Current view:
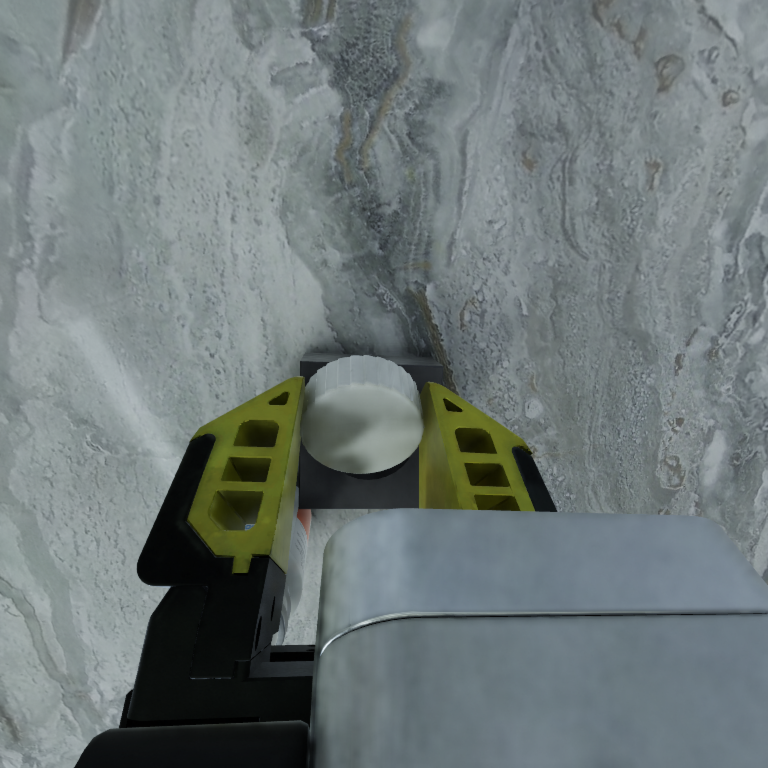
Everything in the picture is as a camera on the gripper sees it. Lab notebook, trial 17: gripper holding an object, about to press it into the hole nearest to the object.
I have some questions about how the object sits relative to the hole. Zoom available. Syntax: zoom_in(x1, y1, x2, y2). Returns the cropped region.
zoom_in(190, 220, 510, 540)
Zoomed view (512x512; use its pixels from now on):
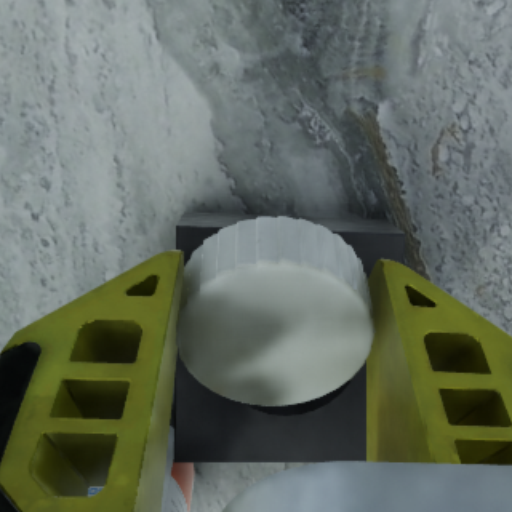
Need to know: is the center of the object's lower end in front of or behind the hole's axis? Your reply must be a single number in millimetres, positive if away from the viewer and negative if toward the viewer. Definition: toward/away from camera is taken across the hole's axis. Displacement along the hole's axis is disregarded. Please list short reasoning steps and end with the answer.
Leading end at [274, 293], hole at [288, 345]
Gap along the axis ≈ 32.8 mm
Pushed straight in, it lands at [268, 262]
Its miss has a component of 85.5 px toward the viewer
Scale that way ≈ 3.51 px/mm
Offset = 85.5 / 3.51 = 24.4 mm
So: -24.4
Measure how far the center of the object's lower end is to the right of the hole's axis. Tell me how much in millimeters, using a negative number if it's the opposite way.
-0.9
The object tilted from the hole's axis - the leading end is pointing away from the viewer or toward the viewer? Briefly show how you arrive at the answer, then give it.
If it were straight, the object would be seen about 15° from end-on
It's seen about 40° from end-on
Its tail end leans 40 - 15 = 25° away from the viewer, so its leading end points toward the viewer
So: toward
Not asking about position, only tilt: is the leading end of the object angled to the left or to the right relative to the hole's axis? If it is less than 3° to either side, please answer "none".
right
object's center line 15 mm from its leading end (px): [276, 340]
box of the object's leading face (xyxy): [180, 215, 366, 359]
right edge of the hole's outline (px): [362, 330]
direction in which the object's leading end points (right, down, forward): [-0.06, -0.60, 0.79]
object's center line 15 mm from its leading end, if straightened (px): [278, 313]
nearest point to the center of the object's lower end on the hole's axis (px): [298, 392]
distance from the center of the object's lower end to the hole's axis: 24.4 mm
